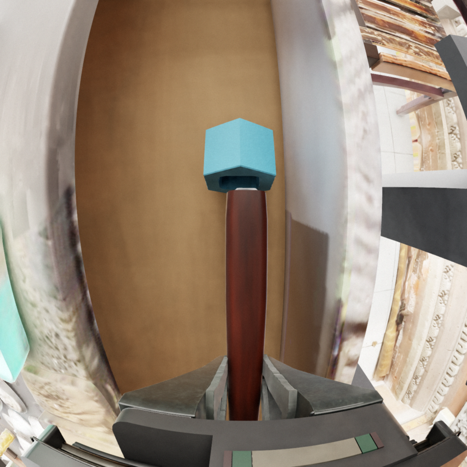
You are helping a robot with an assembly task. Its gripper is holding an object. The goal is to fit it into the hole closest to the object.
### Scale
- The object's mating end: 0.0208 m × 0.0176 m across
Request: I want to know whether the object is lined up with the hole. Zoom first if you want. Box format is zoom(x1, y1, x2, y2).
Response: zoom(140, 120, 360, 340)
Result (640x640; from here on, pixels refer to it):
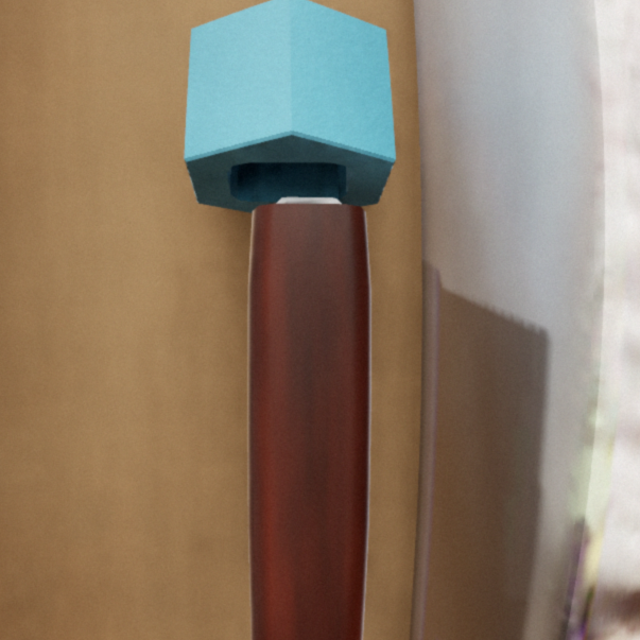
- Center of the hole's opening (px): [289, 183]
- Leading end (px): [308, 204]
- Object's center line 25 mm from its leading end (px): [308, 339]
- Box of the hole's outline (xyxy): [227, 162, 352, 202]
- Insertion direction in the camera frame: [0.00, -0.98, 0.17]
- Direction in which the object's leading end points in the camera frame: [0.01, -0.98, 0.18]
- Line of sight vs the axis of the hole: 68°
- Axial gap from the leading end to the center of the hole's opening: 0.007 m
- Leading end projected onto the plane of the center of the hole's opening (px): [307, 167]

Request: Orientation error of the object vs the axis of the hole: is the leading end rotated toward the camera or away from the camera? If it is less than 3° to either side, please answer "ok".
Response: ok

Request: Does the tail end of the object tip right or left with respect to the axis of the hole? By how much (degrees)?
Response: 1° left

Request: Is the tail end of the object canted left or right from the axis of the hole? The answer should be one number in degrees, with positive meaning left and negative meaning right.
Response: 1

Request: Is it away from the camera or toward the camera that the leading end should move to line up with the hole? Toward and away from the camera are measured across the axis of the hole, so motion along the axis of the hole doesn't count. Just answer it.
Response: Away

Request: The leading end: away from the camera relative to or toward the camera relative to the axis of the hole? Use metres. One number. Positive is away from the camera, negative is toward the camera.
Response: -0.008
